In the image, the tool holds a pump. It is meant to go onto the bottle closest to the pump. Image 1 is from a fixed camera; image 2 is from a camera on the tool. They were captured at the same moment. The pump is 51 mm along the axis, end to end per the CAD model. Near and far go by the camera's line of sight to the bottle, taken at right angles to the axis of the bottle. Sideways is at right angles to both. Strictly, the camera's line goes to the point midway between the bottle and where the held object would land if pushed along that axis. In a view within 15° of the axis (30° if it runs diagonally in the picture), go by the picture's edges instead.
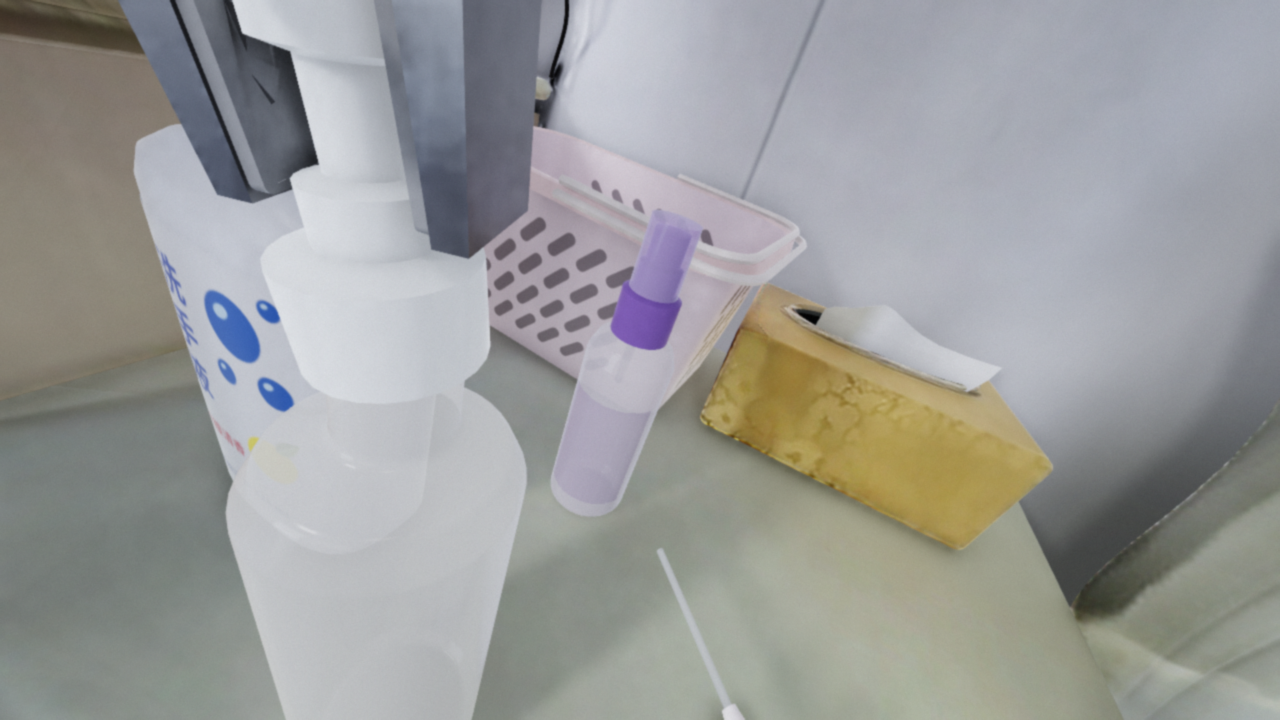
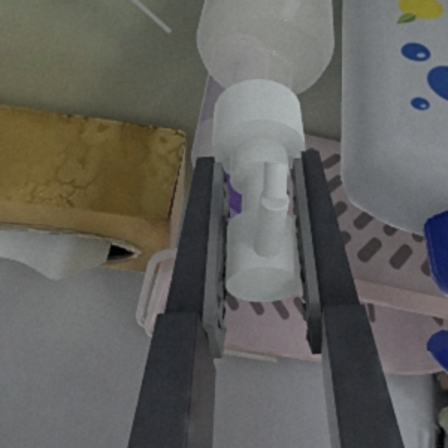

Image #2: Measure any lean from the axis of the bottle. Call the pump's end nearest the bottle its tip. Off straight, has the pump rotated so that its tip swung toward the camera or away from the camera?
Away from the camera

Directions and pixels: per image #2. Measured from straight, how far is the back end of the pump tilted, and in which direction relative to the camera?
8.7°, toward the camera

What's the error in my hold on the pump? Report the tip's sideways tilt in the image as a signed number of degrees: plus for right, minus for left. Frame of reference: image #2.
-5.9°

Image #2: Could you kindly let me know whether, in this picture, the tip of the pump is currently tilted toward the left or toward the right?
The tip is tilted toward the left.
